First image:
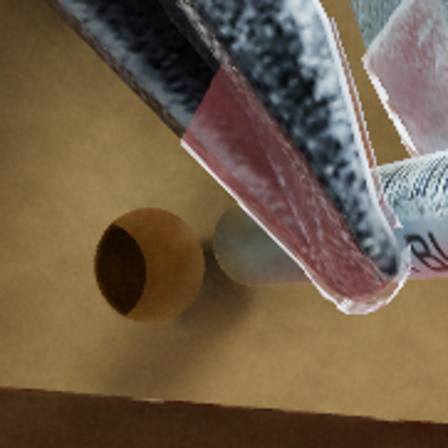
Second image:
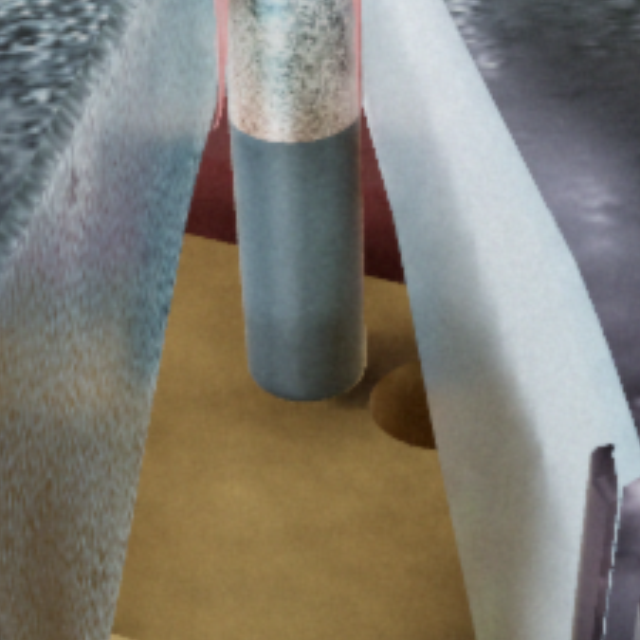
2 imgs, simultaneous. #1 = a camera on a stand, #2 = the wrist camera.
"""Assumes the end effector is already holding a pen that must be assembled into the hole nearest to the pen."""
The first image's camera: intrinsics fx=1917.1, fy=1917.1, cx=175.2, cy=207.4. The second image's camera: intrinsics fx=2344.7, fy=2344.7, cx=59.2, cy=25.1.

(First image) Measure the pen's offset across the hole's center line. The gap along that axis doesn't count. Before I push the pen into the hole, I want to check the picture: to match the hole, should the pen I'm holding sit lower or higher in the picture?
lower
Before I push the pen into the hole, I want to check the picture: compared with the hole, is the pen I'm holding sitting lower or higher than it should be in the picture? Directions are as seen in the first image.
higher
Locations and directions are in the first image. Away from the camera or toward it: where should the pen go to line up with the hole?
Toward it
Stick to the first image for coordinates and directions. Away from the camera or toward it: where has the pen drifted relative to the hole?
Away from it
